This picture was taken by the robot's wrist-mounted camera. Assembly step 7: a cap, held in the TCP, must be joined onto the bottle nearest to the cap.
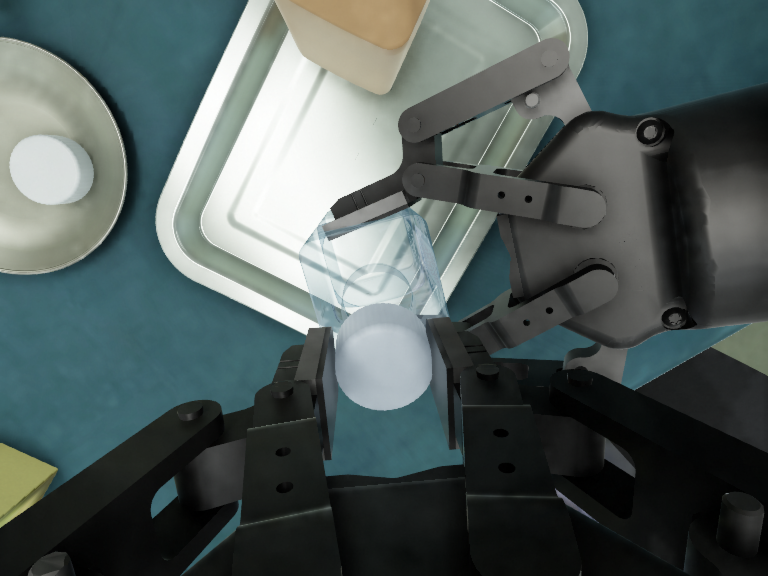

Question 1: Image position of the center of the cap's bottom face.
[382, 344]
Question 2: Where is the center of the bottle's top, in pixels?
[376, 295]
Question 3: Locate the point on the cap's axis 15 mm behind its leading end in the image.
[384, 369]
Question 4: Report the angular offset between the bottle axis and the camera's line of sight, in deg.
14°
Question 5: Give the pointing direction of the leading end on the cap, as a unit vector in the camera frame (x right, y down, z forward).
[-0.05, -0.37, 0.93]
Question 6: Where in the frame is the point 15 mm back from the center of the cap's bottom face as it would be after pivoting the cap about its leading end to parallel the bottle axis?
[384, 362]
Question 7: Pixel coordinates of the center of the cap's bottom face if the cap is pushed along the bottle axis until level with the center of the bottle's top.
[380, 326]
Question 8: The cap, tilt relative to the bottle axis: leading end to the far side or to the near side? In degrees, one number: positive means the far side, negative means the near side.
-9
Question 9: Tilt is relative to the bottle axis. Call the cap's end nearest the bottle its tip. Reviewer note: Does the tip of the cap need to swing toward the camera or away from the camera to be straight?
The tip needs to swing 9° away from the camera.
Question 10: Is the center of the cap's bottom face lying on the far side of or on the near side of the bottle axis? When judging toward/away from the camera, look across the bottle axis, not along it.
Far side
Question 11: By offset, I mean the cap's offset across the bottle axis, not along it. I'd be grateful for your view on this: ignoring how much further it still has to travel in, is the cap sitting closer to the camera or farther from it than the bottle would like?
farther
